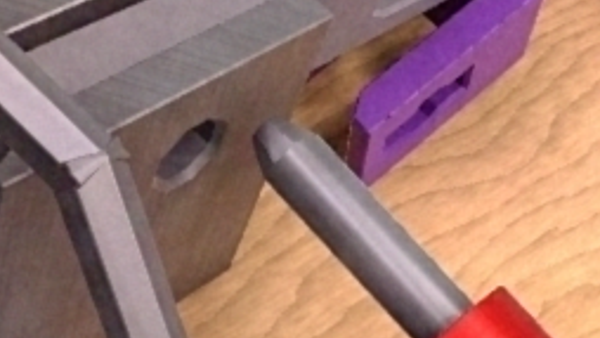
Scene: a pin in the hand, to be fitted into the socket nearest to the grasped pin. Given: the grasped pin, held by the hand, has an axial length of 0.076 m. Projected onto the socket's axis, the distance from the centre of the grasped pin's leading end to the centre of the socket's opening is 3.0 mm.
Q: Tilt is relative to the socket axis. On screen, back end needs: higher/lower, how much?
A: Higher, 3°
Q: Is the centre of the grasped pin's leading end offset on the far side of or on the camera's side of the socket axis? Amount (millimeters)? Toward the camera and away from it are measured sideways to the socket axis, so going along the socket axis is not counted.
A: far side, 3.5 mm
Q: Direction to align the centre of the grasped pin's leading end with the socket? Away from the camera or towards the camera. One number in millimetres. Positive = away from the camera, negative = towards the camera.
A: -3.5
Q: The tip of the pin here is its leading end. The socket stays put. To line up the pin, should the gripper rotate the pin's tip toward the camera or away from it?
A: Rotate the tip 5° away from the camera.
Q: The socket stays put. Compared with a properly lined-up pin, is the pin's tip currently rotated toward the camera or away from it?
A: The tip is rotated 5° toward the camera.
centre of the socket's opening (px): [190, 153]
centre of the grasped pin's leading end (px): [264, 127]
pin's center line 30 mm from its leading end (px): [434, 311]
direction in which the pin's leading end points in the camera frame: [-0.68, -0.73, 0.11]
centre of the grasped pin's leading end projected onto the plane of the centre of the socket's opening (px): [246, 111]
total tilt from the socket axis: 6°
